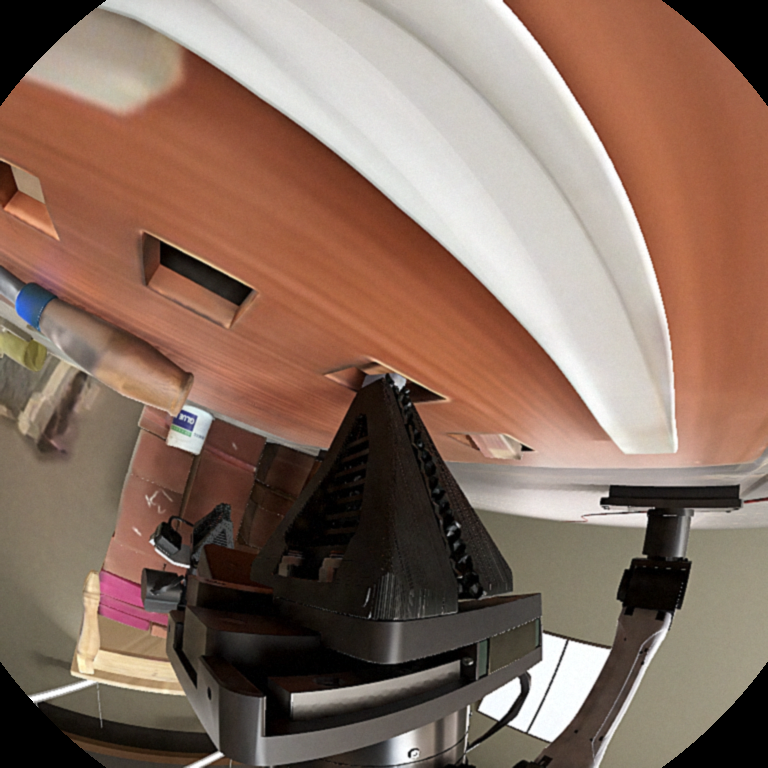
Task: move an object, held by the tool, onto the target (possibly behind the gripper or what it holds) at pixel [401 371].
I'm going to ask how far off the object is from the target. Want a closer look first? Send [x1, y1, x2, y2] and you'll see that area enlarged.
[270, 220, 490, 440]
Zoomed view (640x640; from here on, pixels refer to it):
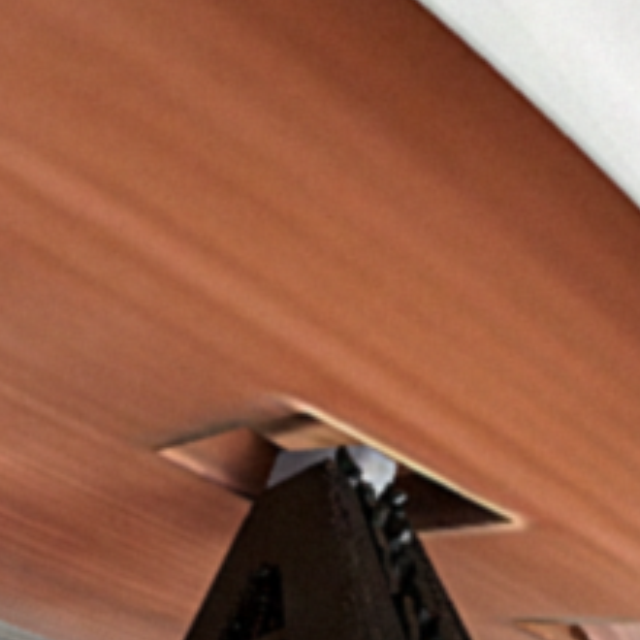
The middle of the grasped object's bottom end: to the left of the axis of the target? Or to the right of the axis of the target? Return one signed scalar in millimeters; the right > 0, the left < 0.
-4.8
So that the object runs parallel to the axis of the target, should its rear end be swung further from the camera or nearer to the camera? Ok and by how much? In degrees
nearer, 4 degrees
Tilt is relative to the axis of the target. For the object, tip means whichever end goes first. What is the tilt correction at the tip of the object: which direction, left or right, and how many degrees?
Left, 4°
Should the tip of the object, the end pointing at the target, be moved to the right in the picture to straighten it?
No
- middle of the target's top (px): (381, 439)
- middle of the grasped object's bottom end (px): (338, 456)
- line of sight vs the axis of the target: 68 degrees
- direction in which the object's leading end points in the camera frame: [0.32, -0.91, 0.25]
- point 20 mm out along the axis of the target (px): (343, 586)
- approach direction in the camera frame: [0.25, -0.91, 0.32]
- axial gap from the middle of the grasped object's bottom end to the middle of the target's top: 3.7 mm
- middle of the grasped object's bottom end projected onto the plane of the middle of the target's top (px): (345, 429)
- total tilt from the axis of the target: 5 degrees
